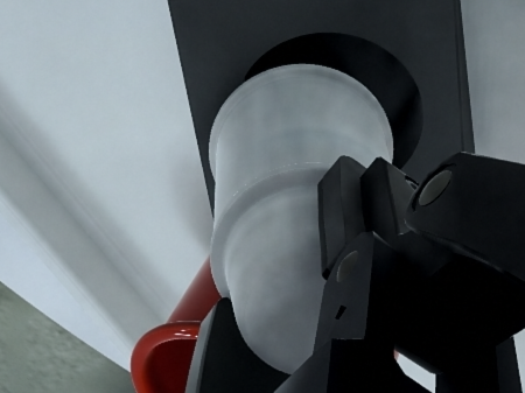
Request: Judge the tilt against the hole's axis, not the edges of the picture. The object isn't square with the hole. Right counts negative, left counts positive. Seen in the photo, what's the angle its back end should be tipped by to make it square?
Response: 5°
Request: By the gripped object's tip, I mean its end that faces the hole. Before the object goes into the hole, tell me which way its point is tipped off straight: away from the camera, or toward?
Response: Away
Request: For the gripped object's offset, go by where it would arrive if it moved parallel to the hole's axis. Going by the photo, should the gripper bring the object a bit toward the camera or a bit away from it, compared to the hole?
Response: A bit toward the camera, 6.2 mm.
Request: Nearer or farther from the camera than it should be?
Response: farther
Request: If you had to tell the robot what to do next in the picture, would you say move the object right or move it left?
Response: I'd say move it right.
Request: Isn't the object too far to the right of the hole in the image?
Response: No
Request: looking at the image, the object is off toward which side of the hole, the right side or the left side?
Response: the left side
